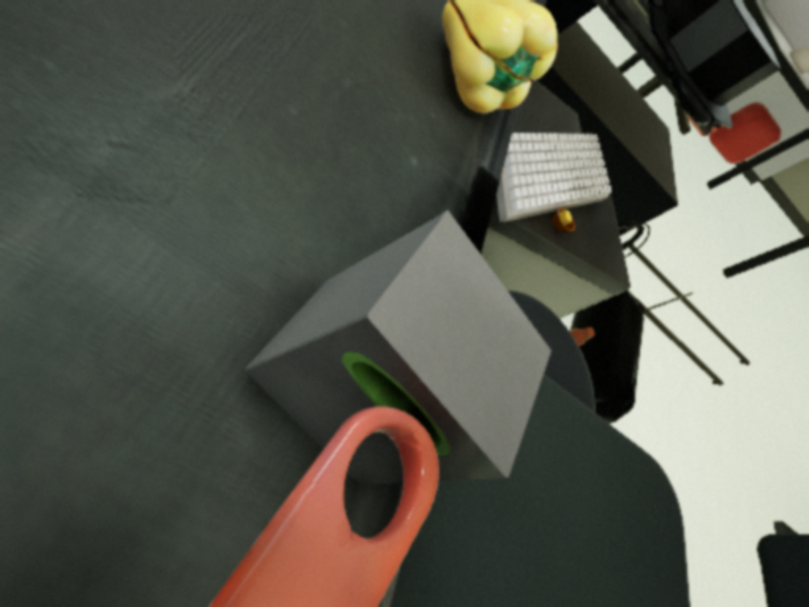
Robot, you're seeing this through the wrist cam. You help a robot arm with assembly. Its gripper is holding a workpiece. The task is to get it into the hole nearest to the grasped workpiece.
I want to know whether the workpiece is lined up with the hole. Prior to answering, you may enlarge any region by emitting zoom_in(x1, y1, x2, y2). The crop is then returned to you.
zoom_in(150, 247, 510, 607)
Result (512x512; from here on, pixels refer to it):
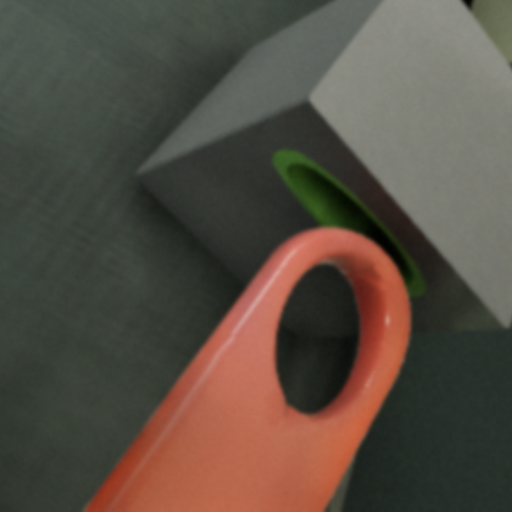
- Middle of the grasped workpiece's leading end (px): [373, 253]
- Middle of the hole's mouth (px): [351, 226]
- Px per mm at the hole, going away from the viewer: 3.6
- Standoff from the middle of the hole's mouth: 3.3 mm
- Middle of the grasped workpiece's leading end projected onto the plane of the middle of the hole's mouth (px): [383, 235]

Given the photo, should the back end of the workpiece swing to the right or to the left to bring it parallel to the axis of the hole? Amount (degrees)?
1.4° right

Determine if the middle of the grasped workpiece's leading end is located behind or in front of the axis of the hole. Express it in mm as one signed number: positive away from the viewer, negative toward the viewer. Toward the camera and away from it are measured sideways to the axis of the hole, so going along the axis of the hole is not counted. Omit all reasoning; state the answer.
-2.3

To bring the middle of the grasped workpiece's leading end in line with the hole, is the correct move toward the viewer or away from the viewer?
Away
